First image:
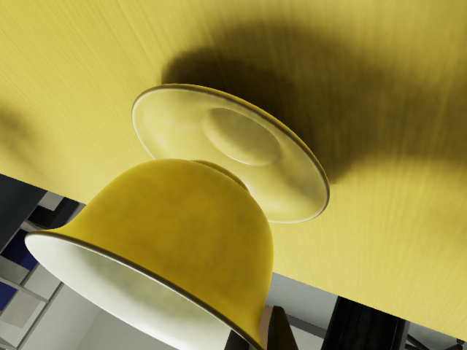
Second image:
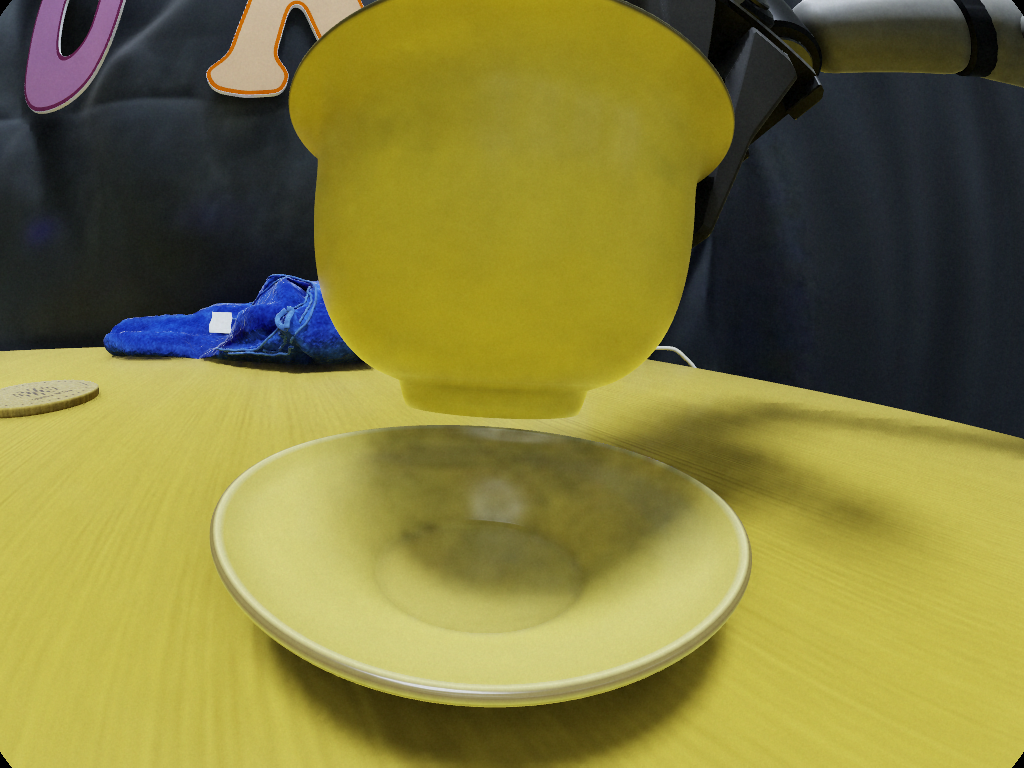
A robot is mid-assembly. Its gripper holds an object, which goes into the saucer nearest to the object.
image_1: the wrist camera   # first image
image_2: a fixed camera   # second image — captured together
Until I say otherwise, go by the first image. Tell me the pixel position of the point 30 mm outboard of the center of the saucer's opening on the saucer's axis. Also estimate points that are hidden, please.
(193, 223)
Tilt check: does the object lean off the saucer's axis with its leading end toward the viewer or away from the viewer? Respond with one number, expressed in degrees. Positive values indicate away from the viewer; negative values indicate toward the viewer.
6
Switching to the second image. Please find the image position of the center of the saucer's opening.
(483, 490)
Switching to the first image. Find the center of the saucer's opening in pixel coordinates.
(224, 166)
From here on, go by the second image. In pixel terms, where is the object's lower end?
(491, 408)
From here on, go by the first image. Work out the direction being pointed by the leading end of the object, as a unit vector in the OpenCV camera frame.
[0.39, -0.75, 0.53]
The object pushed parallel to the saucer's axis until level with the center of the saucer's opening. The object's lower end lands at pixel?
(228, 160)
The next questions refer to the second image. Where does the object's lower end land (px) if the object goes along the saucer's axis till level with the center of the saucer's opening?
(487, 476)
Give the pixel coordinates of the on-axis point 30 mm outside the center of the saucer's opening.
(494, 325)
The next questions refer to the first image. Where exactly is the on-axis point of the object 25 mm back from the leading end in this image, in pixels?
(187, 236)
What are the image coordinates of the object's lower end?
(214, 186)
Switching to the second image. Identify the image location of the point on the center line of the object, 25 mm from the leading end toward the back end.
(500, 279)
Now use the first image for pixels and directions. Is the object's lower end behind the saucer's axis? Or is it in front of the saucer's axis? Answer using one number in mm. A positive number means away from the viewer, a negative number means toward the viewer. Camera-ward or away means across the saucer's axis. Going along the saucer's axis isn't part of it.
-8
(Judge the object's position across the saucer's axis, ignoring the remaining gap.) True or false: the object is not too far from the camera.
True
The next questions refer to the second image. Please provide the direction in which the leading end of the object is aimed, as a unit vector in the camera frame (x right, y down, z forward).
[-0.07, 1.00, 0.04]
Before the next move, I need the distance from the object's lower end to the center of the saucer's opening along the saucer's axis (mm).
14
